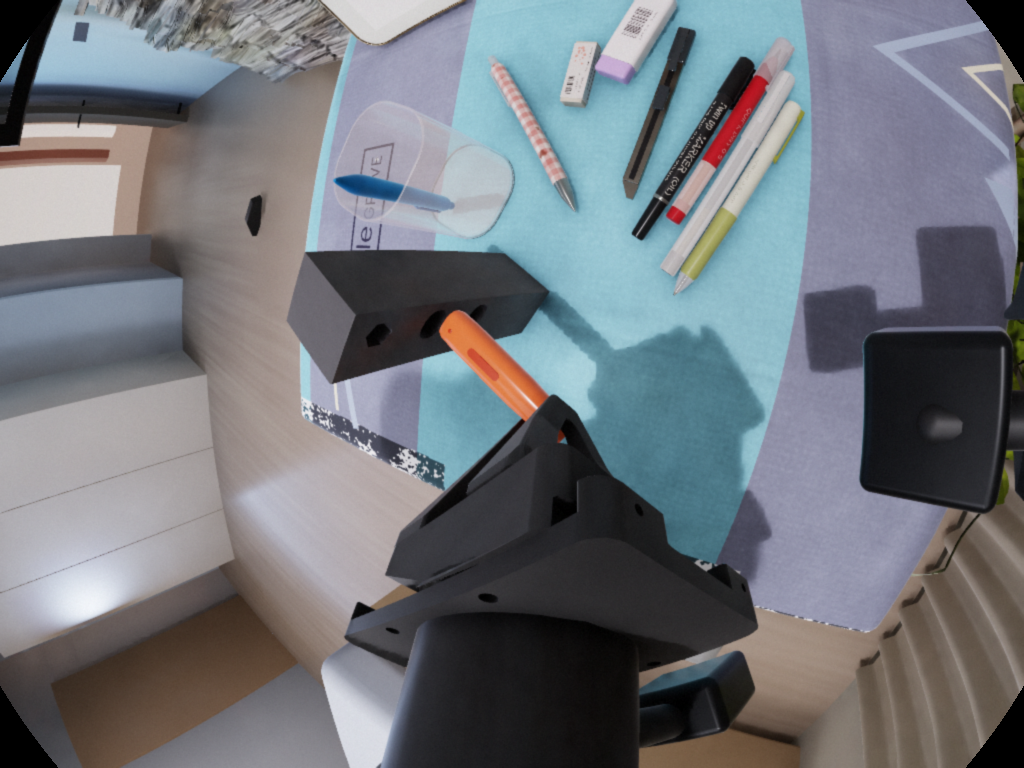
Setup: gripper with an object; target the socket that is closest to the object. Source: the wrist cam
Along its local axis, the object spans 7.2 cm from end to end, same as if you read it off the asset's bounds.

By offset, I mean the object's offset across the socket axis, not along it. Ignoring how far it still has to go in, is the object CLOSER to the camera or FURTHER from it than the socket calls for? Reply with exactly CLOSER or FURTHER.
CLOSER
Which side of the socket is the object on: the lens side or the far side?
the lens side
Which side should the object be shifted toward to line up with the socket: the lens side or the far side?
the far side
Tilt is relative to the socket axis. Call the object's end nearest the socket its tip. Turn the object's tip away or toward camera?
away
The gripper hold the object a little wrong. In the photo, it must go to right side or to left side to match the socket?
Left side
